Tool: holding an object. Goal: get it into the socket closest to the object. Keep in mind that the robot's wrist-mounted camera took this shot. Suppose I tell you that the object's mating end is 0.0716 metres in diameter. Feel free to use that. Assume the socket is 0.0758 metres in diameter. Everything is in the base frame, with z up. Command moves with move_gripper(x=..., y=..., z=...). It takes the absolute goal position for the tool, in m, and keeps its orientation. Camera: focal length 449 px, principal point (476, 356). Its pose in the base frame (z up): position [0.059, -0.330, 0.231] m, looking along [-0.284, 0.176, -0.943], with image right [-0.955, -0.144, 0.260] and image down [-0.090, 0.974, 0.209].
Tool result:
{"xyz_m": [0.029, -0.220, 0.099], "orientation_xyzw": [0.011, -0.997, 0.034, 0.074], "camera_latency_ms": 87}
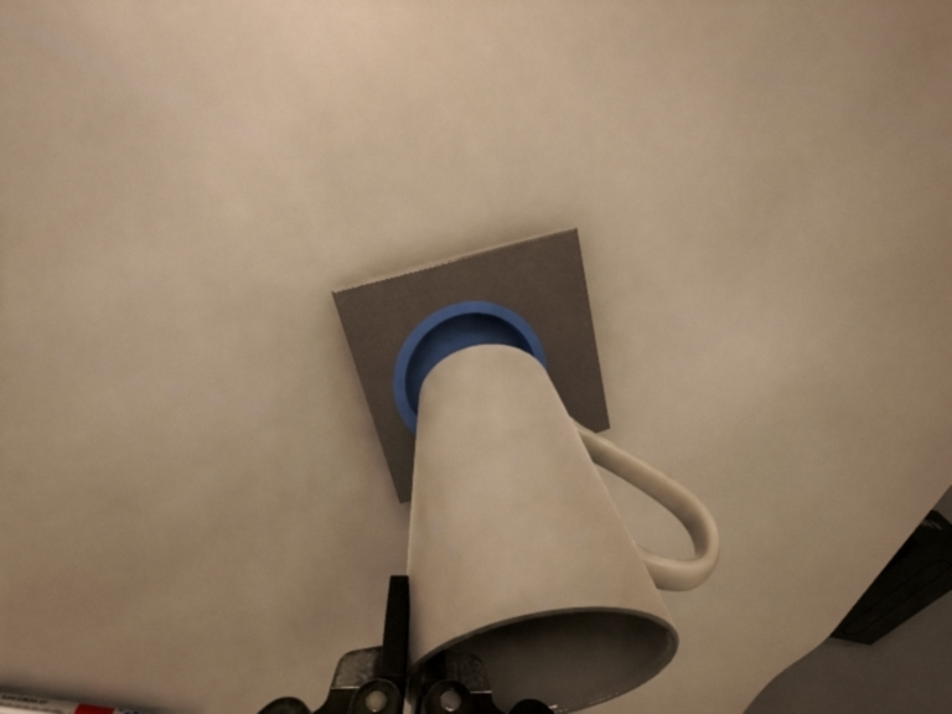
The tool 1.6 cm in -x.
move_gripper(x=0.013, y=-0.220, z=0.099)
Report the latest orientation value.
[0.011, -0.997, 0.034, 0.074]
